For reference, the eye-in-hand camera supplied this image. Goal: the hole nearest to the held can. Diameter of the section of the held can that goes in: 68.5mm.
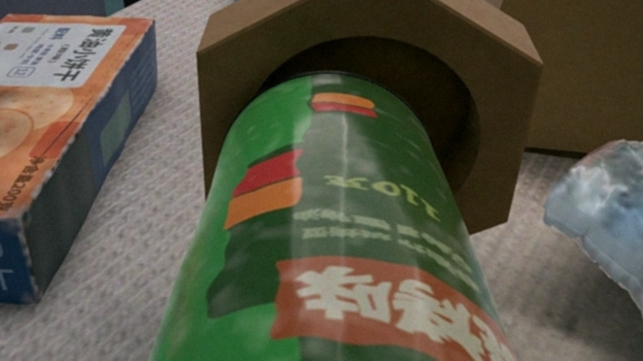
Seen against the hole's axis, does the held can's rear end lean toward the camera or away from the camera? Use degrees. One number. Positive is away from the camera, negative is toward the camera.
-11
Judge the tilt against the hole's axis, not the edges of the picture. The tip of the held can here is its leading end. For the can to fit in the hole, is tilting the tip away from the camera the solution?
No
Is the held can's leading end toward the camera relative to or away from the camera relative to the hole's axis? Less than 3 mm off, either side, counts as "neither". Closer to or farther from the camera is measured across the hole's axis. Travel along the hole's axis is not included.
Away
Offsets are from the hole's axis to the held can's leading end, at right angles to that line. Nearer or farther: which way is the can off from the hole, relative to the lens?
Farther
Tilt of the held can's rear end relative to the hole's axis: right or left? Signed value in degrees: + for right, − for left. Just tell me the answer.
+1
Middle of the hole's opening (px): (360, 143)
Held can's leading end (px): (326, 174)
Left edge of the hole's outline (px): (244, 144)
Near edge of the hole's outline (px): (361, 35)
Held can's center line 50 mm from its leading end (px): (326, 256)
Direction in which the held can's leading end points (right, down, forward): [0.07, -0.38, 0.92]
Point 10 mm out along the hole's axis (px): (361, 160)
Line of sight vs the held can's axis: 24 degrees
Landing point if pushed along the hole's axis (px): (326, 160)
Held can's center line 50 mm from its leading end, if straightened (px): (323, 286)
